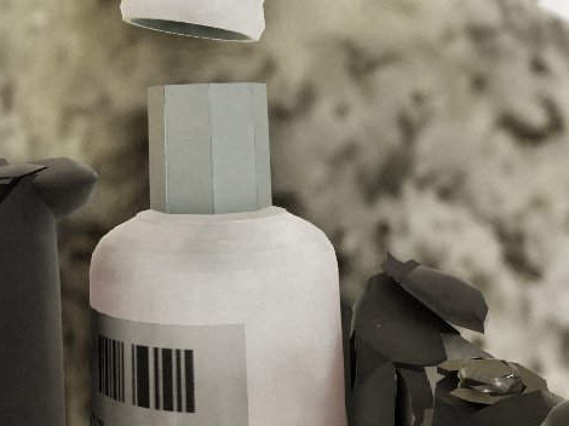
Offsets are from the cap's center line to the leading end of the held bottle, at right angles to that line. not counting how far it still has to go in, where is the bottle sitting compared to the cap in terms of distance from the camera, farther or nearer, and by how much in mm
nearer, 3.7 mm
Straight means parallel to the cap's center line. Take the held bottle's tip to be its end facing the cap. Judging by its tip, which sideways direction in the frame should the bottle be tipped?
Right
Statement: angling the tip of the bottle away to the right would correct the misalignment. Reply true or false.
true
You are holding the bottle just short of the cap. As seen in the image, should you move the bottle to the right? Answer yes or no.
No
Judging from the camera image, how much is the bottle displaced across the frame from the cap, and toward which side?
3.4 mm toward the right
